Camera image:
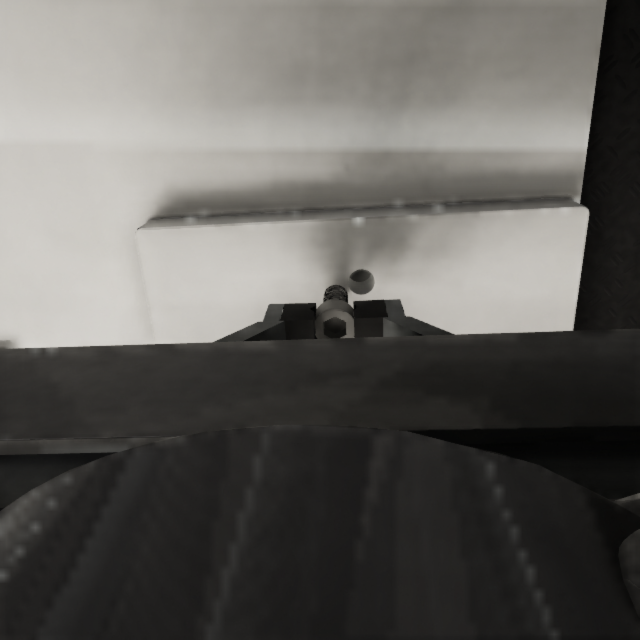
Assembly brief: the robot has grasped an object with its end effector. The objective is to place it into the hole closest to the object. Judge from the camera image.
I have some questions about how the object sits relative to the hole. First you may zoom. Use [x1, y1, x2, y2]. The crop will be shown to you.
[280, 230, 410, 360]
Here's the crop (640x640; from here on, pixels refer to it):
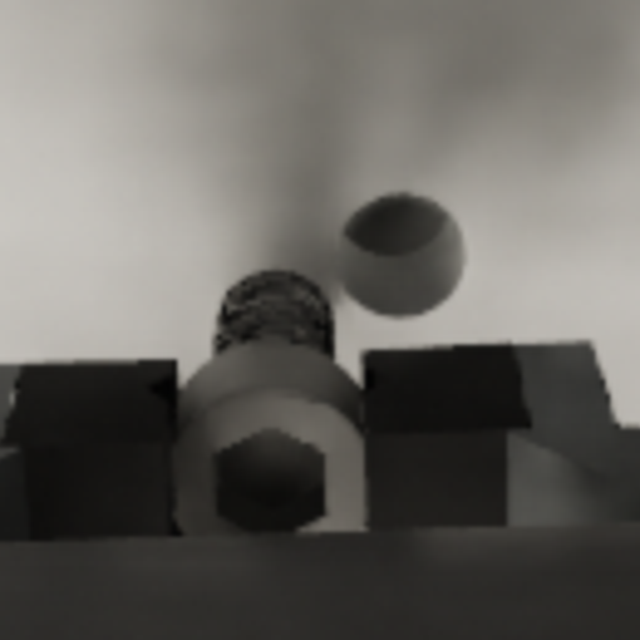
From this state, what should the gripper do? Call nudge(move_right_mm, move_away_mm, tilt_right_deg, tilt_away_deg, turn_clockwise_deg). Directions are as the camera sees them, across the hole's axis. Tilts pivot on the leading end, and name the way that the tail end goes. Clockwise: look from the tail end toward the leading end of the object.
nudge(9.3, -3.3, 1, 0, 0)
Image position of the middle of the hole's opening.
(401, 256)
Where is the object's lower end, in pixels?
(274, 322)
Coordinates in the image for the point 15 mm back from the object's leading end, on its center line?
(272, 402)
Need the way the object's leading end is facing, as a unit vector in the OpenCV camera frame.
[0.04, -0.39, 0.92]
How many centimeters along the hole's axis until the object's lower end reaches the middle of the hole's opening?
0.21 cm
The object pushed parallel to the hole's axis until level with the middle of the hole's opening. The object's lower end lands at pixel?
(274, 313)
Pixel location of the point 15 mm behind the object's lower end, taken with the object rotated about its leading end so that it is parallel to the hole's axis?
(276, 401)
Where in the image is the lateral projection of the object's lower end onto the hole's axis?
(402, 265)
